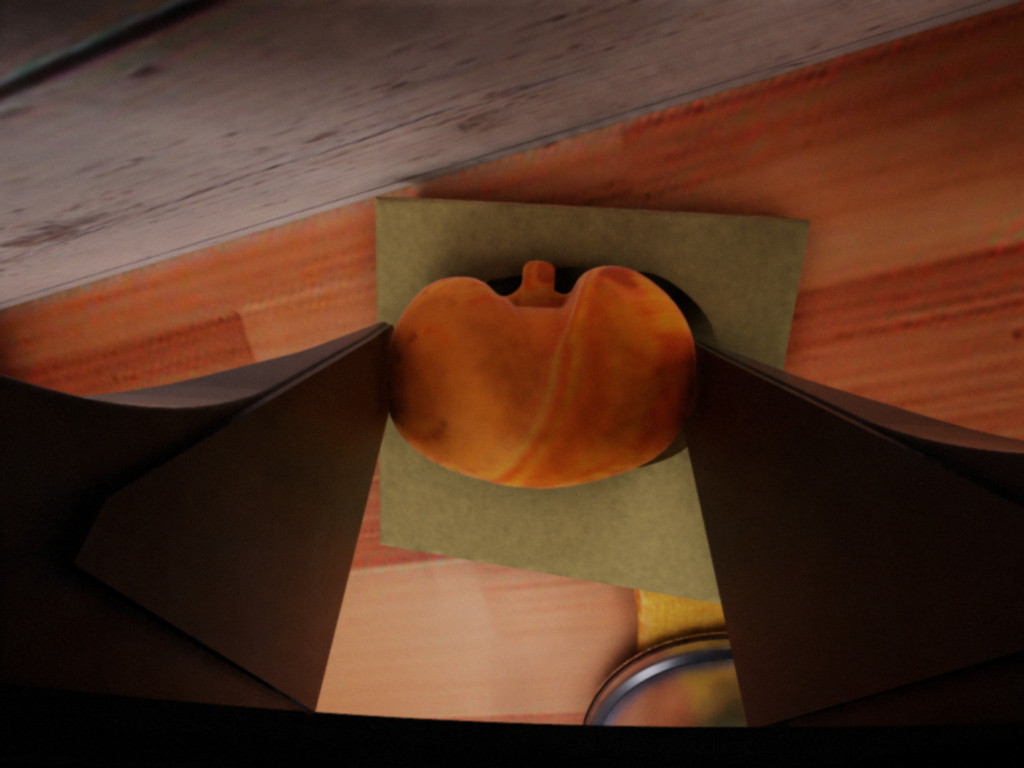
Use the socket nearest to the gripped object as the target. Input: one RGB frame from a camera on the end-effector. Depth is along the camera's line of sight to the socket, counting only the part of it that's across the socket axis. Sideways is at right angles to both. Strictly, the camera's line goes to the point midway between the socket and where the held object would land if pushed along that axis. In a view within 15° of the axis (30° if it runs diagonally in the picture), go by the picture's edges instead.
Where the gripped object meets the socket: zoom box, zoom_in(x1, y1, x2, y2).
zoom_in(280, 138, 910, 768)
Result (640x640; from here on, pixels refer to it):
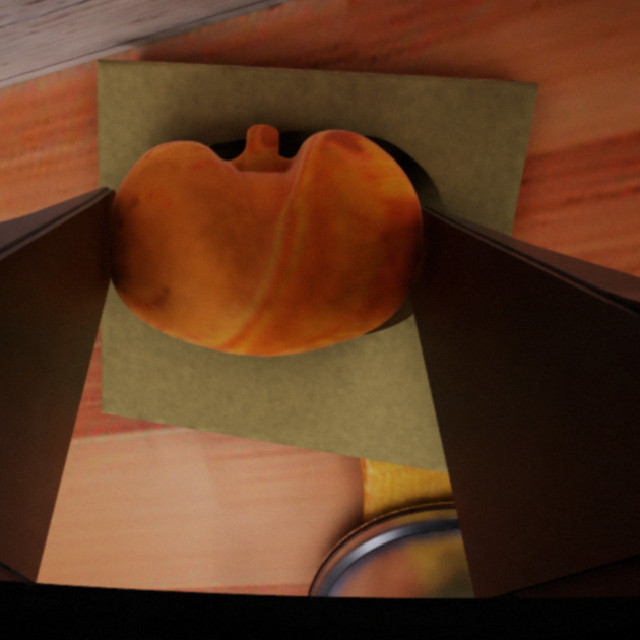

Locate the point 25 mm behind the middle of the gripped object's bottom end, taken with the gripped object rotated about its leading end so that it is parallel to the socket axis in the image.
(236, 273)

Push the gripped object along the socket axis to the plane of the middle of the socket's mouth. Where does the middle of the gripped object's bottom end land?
(269, 228)

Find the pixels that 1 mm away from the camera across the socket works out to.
4.2

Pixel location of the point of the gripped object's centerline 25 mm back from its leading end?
(269, 267)

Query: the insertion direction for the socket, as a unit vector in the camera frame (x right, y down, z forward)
[0.22, -0.27, 0.94]

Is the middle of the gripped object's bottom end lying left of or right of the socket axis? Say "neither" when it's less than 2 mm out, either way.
left

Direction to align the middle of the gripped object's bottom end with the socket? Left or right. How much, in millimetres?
right, 6.7 mm

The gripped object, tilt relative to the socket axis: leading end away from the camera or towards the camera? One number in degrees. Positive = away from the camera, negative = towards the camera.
10

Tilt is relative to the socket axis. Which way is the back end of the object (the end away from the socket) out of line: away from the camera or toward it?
Toward it

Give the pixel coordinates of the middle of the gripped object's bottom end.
(262, 238)

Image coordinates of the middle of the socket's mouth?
(295, 241)

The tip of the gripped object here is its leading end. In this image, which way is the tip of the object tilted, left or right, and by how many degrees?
Left, 10 degrees

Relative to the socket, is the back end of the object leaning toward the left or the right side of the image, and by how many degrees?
Toward the right side, 10 degrees

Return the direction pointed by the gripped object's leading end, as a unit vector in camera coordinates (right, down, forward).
[-0.01, -0.23, 0.97]
